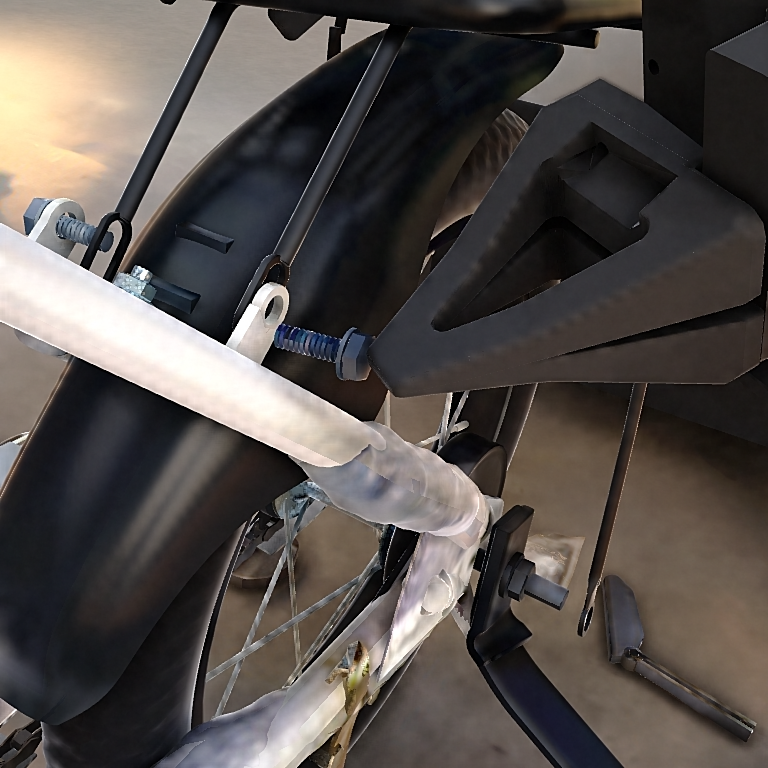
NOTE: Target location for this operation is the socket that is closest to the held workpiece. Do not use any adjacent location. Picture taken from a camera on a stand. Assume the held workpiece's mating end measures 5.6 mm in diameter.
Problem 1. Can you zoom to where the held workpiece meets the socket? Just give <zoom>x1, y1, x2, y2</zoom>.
<zoom>230, 240, 440, 450</zoom>
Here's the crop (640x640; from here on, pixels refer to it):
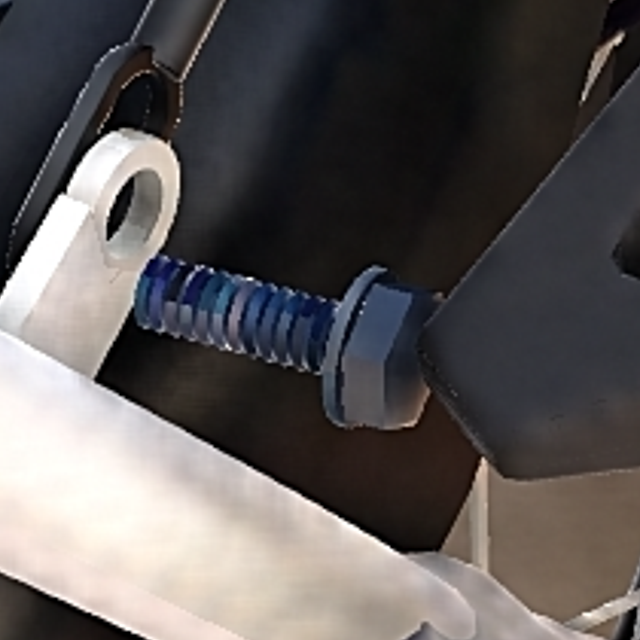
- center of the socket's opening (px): [134, 214]
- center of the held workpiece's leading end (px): [152, 291]
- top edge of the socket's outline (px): [151, 170]
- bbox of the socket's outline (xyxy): [106, 169, 161, 258]
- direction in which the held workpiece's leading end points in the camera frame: [-0.91, -0.25, 0.32]
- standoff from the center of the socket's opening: 6 mm
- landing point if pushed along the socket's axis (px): [86, 265]
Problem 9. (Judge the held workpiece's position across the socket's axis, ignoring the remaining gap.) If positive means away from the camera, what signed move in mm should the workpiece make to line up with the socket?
+4 mm
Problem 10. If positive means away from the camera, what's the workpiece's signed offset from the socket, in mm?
-4 mm
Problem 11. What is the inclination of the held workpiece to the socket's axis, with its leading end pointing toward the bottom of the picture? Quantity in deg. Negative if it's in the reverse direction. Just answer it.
5.6
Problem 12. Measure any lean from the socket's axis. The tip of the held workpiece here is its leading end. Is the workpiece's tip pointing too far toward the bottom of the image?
Yes
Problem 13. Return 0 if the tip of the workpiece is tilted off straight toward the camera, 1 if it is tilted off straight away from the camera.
0
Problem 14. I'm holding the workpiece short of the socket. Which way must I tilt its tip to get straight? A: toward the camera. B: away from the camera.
B
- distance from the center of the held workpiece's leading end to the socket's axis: 6 mm
